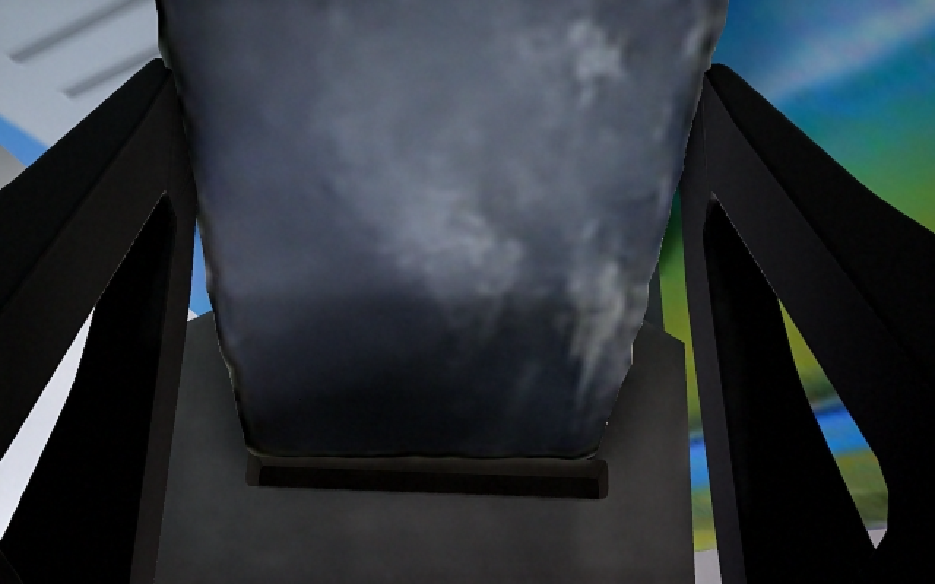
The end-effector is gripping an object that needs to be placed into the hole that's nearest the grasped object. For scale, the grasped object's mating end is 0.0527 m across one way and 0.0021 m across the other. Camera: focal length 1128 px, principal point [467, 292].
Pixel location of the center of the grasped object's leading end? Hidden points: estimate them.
[425, 456]
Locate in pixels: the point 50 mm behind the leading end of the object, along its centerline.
[427, 204]
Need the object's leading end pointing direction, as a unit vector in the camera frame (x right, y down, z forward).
[-0.03, 0.69, 0.72]
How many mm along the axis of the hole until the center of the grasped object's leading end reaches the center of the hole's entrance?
Can't tell exactly from nearly end-on: probably 0 to 19 mm. A look from the side would settle it.
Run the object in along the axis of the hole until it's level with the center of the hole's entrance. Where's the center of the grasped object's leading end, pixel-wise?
[426, 475]
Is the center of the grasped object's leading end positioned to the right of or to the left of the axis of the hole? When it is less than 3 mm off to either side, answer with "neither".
neither
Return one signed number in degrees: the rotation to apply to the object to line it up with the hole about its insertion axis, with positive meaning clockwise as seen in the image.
3
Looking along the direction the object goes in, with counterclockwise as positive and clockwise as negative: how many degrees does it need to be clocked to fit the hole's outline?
-3°
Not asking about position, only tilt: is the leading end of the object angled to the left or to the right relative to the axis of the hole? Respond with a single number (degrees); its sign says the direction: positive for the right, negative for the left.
-1
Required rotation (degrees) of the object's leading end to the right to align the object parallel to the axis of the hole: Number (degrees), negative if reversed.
1
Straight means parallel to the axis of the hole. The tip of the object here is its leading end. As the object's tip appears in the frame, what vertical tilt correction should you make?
Tip tilted up
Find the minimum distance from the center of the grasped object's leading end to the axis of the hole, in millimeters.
0.5 mm
